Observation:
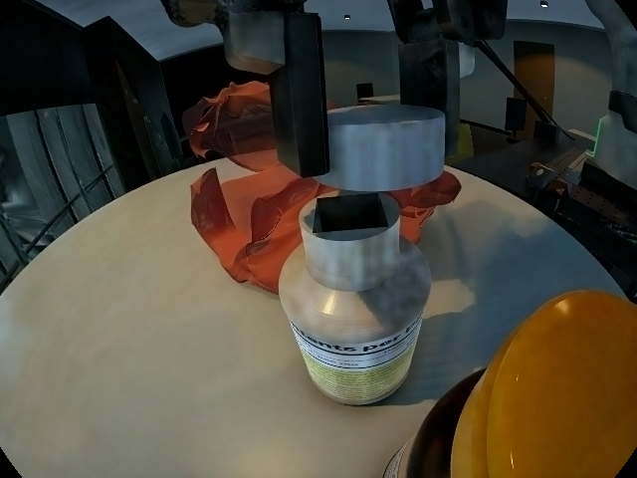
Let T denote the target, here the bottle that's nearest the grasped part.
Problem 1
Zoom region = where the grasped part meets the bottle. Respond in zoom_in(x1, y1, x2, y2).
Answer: zoom_in(200, 0, 500, 300)
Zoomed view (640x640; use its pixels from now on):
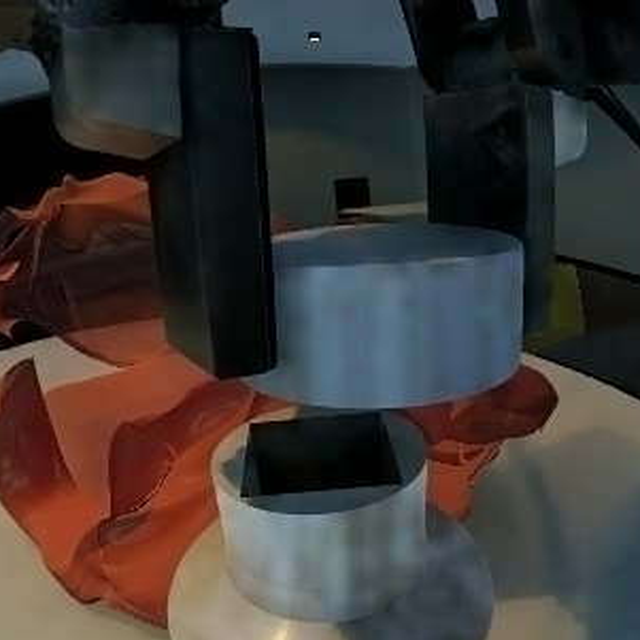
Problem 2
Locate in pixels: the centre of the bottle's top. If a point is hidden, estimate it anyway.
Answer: (318, 450)
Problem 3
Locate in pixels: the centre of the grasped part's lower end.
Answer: (377, 349)
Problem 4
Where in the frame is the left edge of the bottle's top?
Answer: (211, 456)
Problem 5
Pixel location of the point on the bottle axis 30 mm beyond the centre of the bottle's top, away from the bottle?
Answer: (295, 237)
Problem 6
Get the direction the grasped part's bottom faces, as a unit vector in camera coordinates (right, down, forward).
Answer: [0.14, 0.82, 0.56]
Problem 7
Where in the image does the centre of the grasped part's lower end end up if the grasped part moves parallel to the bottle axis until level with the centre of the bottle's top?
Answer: (380, 430)
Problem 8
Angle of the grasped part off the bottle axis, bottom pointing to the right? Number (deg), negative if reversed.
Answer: 0
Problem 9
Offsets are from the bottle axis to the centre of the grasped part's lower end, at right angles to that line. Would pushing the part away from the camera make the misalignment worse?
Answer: Yes
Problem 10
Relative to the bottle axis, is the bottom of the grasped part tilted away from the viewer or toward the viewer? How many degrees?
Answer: toward, 1°
